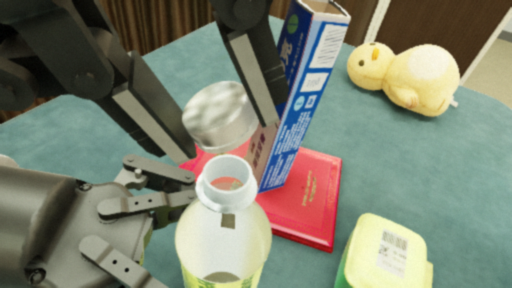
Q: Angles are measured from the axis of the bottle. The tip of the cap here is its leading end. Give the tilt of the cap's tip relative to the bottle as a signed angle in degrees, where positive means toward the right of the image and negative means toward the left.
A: +26°
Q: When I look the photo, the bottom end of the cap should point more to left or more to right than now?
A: left
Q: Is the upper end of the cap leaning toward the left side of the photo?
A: Yes
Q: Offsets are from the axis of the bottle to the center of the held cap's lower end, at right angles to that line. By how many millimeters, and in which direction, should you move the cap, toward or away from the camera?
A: 5 mm away from the camera
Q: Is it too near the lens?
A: Yes
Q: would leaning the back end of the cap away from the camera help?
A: yes
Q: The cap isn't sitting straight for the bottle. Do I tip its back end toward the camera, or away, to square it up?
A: Away
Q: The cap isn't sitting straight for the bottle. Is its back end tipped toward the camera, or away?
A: Toward
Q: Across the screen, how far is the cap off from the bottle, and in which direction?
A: 2 mm to the left
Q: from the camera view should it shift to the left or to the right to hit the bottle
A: to the right
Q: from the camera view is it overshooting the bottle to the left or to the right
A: to the left
